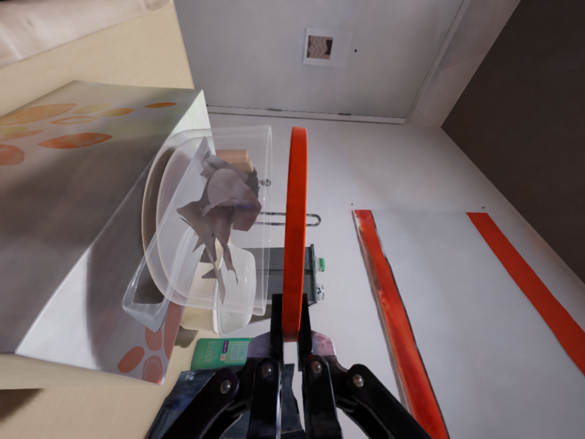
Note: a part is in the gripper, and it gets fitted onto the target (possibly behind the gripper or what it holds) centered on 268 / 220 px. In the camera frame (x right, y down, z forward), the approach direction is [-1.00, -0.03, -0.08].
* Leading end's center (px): [288, 231]
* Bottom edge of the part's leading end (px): [284, 329]
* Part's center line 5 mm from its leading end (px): [294, 231]
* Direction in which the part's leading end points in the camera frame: [-1.00, -0.04, 0.01]
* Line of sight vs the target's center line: 88.1°

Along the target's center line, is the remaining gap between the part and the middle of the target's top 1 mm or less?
No
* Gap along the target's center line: 16.9 mm
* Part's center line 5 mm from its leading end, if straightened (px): [294, 231]
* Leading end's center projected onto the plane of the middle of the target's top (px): [268, 230]

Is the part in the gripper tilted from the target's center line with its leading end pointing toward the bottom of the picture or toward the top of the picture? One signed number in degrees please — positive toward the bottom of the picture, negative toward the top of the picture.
-0.7

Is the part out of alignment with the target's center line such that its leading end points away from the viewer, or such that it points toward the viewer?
Away
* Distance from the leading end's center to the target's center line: 13.9 mm
